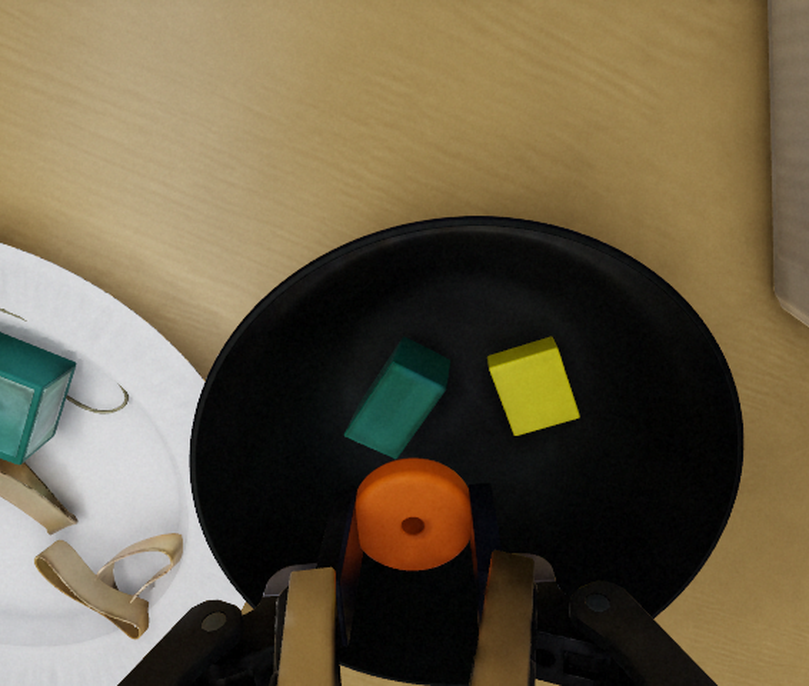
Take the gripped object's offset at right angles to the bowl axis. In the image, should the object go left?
No
